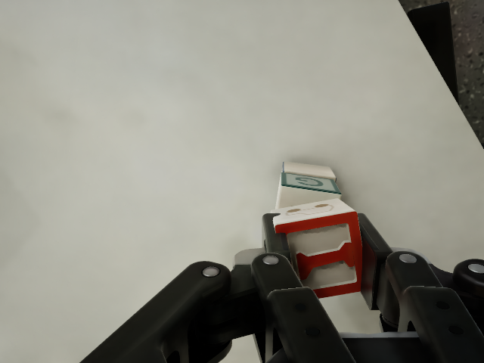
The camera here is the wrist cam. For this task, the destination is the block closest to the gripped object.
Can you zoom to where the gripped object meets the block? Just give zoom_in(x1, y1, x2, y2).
zoom_in(230, 130, 390, 290)
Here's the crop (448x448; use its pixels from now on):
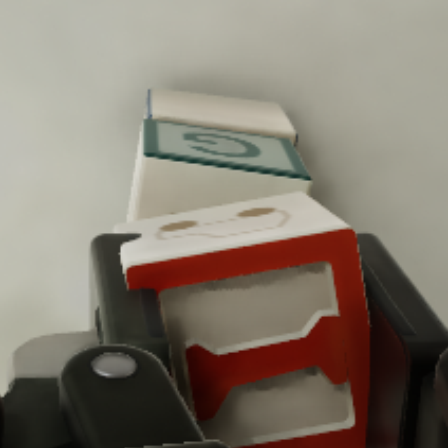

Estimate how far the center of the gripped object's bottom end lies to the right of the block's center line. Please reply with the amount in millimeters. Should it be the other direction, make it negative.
-0.2

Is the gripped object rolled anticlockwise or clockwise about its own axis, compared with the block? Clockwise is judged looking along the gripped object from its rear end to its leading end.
Anticlockwise

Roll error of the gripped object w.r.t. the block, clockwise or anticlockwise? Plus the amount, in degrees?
18.0 deg anticlockwise

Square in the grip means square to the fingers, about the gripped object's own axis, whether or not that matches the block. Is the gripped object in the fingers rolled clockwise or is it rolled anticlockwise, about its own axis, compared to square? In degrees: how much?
10.3 deg anticlockwise

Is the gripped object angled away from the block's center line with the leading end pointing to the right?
No

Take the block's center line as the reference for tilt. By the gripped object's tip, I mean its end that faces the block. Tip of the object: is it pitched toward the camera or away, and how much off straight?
Away, 6.0°

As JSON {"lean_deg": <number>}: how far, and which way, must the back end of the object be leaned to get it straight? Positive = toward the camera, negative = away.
{"lean_deg": -6.0}
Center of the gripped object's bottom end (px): [223, 300]
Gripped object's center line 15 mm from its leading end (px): [238, 327]
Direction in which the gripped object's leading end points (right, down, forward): [0.01, -0.12, 0.99]
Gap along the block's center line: 26.9 mm
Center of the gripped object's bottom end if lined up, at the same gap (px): [224, 302]
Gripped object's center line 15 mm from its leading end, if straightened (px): [230, 339]
